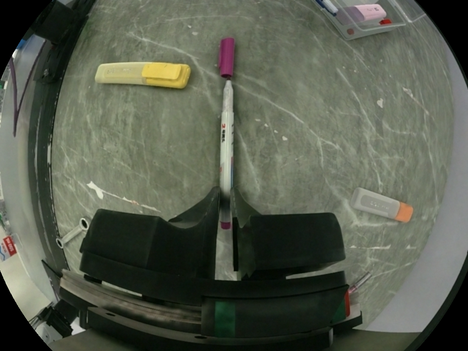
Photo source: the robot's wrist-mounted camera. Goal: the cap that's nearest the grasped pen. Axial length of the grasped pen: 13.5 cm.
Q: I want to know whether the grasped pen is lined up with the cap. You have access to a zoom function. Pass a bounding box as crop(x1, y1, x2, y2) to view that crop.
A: crop(180, 30, 280, 130)
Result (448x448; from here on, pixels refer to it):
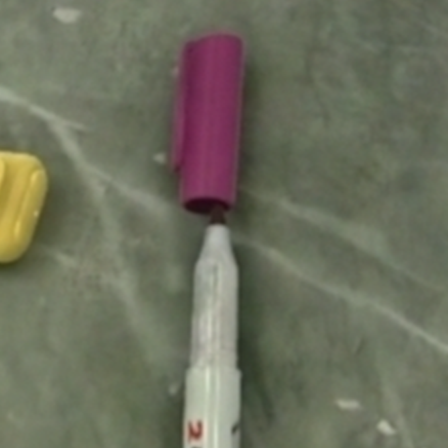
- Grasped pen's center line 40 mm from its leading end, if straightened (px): [208, 399]
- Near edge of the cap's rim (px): [207, 197]
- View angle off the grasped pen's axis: 64 deg
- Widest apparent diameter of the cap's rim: 46 px
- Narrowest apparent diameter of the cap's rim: 16 px

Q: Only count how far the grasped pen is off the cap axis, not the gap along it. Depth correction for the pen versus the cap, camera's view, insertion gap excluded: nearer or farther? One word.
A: farther
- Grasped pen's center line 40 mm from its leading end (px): [212, 397]
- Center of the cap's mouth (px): [206, 206]
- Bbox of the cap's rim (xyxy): [183, 197, 229, 214]
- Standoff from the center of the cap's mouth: 1.4 mm
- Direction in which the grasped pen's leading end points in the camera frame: [0.02, -0.99, -0.12]
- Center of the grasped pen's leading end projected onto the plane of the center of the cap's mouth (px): [218, 198]
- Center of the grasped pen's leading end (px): [218, 204]

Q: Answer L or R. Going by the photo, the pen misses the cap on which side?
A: R
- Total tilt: 4 deg
